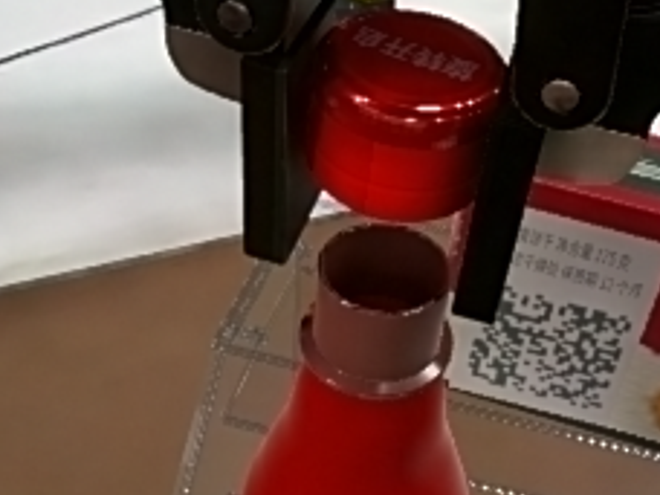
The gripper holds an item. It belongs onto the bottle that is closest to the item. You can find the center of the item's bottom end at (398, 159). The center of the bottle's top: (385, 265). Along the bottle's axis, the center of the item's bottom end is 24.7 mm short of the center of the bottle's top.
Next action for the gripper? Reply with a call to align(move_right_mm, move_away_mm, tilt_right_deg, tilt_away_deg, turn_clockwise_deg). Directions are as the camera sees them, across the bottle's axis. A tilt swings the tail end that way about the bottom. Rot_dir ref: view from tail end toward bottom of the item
align(0.1, 3.2, -2, 5, 0)

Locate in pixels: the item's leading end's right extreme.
(488, 172)

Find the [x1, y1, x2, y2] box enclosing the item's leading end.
[305, 103, 488, 225]

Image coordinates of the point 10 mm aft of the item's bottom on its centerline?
(406, 107)
